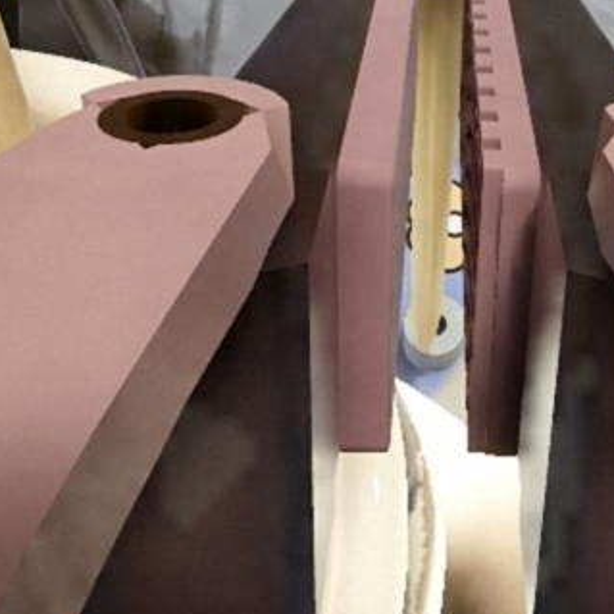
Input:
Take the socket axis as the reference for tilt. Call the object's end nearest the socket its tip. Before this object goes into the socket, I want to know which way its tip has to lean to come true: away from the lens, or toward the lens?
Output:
Away from the lens

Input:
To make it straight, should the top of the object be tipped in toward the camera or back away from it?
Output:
It should be tipped 2 degrees in toward the camera.

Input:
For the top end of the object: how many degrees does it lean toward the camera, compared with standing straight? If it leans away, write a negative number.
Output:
-2°

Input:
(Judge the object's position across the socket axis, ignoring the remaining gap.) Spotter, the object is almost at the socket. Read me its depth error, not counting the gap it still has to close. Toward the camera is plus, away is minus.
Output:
+7 mm

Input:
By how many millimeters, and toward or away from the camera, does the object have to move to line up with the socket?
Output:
7 mm away from the camera.

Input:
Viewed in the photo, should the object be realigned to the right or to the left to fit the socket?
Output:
Right

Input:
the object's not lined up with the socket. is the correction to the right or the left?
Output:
to the right

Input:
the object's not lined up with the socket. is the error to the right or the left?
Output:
to the left
